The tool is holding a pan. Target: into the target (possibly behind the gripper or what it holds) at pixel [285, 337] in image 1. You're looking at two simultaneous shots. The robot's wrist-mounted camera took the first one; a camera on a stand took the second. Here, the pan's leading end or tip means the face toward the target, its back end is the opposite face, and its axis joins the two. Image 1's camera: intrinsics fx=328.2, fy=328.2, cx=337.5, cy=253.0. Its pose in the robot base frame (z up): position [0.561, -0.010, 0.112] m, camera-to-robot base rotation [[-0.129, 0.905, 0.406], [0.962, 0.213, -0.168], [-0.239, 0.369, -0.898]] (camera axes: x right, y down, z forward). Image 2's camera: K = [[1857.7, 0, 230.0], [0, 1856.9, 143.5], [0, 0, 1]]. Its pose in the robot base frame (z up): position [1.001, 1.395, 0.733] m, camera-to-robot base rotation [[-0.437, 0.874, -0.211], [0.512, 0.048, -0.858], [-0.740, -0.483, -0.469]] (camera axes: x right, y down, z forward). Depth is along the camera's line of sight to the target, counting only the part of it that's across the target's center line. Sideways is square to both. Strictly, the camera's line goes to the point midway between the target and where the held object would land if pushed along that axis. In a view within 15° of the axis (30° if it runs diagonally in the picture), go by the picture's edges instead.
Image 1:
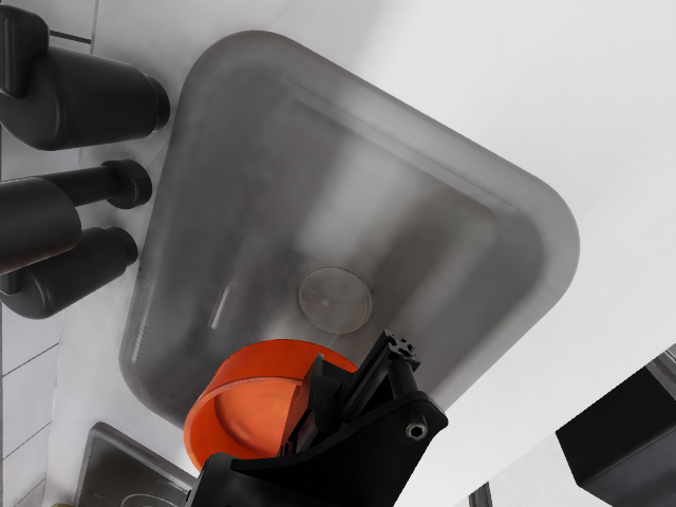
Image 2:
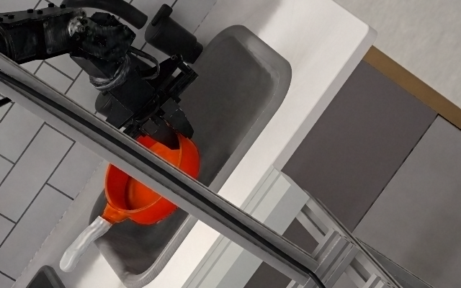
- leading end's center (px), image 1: x=290, y=405
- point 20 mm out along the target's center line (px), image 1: x=269, y=362
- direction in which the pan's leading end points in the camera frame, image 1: [0.02, -0.41, 0.91]
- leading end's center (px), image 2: x=161, y=179
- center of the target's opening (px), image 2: x=182, y=150
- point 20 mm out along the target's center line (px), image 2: x=165, y=140
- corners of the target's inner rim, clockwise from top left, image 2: x=224, y=24, x=287, y=77, x=136, y=286, x=86, y=217
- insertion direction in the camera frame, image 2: [0.74, 0.48, 0.47]
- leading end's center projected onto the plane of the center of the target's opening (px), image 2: x=169, y=185
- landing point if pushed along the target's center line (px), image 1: x=297, y=390

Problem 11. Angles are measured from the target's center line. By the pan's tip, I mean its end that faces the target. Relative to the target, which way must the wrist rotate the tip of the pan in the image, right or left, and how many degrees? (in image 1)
Right, 12 degrees

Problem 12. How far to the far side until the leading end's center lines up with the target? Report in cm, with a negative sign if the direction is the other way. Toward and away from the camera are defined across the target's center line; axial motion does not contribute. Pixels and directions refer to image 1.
-3.0

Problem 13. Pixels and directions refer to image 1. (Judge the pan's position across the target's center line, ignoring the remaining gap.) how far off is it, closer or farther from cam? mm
farther, 30 mm
